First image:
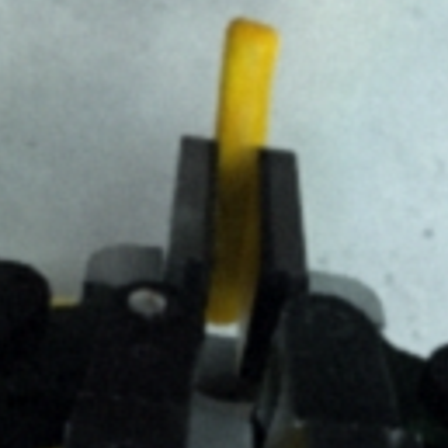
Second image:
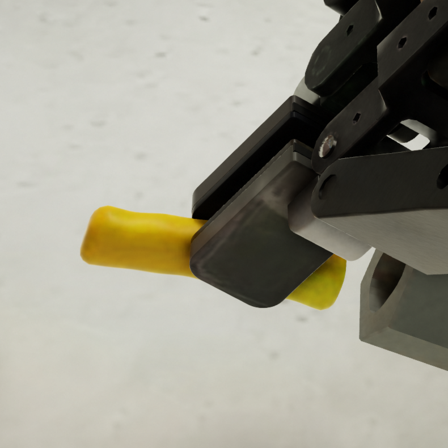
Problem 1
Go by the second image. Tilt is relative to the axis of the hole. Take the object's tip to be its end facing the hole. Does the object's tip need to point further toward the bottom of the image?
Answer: Yes

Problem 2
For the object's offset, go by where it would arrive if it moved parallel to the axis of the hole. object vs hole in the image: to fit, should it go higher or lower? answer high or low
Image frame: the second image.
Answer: high

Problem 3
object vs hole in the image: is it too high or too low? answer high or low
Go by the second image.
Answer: low

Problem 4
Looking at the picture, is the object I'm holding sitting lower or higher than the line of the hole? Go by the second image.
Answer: lower

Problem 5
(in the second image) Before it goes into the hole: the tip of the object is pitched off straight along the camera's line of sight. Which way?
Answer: Toward the lens

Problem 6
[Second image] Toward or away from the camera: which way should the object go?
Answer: Away from the camera

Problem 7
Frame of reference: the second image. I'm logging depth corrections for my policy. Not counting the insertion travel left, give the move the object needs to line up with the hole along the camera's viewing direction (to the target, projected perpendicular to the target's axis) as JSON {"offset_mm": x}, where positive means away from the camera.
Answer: {"offset_mm": 1.7}

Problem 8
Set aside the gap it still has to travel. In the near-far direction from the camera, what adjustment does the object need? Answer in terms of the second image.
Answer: Move it farther from the camera.
